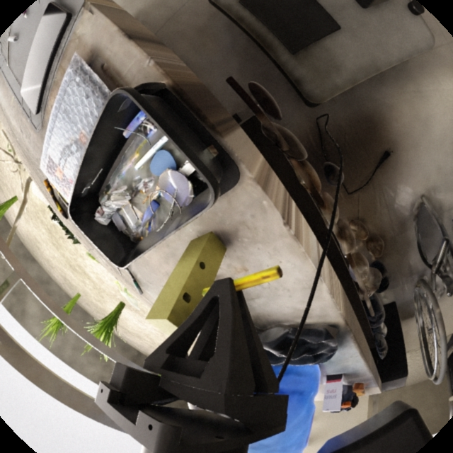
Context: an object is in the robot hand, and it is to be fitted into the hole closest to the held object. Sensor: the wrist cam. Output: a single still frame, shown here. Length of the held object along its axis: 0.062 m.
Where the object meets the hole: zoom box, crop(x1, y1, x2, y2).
crop(140, 240, 240, 340)
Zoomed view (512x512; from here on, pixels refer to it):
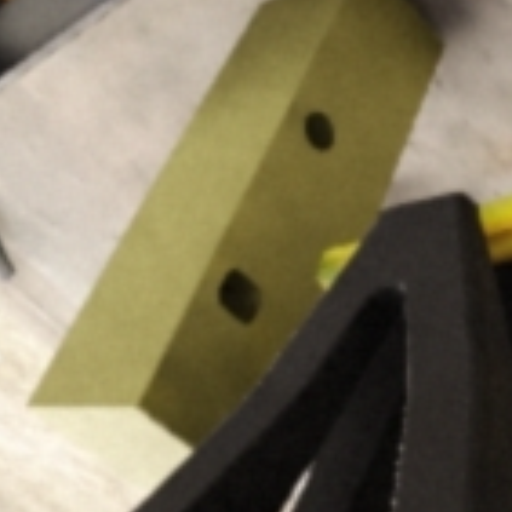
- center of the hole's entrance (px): (240, 296)
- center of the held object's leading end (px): (331, 278)
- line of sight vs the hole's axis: 41 degrees
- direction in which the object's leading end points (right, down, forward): [-0.81, 0.39, 0.44]
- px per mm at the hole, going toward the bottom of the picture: 6.1

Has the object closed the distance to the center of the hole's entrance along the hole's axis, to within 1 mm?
no
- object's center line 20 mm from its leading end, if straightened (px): (435, 258)
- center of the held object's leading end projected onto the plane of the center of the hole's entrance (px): (240, 293)

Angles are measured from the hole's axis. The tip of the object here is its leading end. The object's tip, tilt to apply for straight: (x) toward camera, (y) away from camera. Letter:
y

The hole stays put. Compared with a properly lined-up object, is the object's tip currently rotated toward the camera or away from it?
The tip is rotated 5° toward the camera.

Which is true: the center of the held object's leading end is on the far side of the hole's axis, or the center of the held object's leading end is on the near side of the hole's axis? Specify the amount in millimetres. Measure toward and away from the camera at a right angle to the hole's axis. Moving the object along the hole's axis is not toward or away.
0.2 mm to the far side

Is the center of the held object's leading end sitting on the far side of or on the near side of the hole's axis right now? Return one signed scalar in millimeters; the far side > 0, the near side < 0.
0.2
